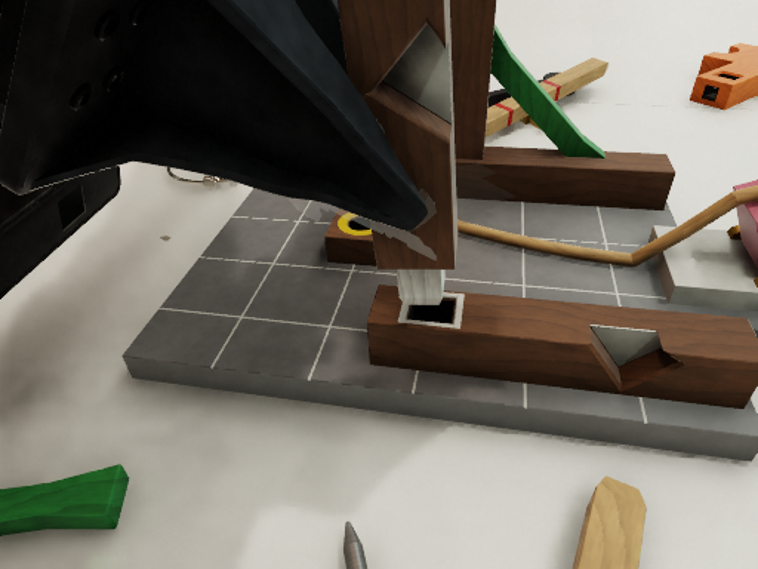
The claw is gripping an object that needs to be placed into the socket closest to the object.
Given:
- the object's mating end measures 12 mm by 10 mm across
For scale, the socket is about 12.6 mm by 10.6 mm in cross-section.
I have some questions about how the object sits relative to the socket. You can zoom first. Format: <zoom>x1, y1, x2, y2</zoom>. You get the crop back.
<zoom>330, 210, 500, 380</zoom>
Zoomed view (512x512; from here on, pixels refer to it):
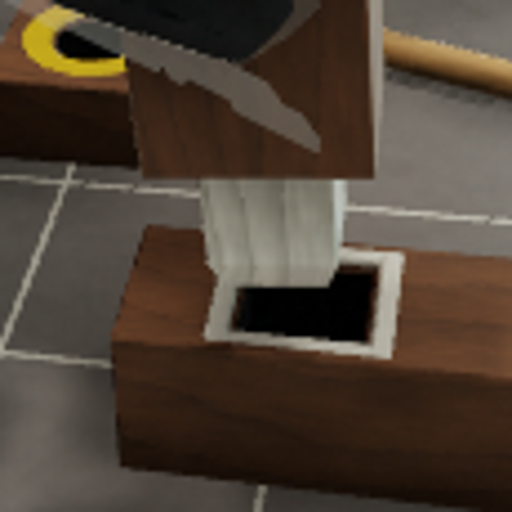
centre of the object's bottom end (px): (280, 260)
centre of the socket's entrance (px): (306, 295)
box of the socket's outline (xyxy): [230, 252, 379, 340]
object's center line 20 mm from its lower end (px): (264, 82)
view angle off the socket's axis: 49.4 degrees
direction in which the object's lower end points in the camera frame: [0.12, 0.79, 0.61]
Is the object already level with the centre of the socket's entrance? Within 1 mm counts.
no
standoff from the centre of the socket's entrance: 6.9 mm
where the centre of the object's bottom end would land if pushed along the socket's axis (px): (279, 315)
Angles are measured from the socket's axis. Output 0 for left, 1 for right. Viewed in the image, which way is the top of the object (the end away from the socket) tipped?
0
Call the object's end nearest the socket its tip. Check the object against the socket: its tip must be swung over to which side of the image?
Left
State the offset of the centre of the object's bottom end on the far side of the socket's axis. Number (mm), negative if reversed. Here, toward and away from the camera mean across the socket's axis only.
-3.0
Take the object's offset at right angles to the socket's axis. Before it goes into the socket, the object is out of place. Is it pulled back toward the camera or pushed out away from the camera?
Pulled back
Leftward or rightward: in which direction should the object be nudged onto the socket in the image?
Rightward
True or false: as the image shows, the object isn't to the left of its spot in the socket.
False
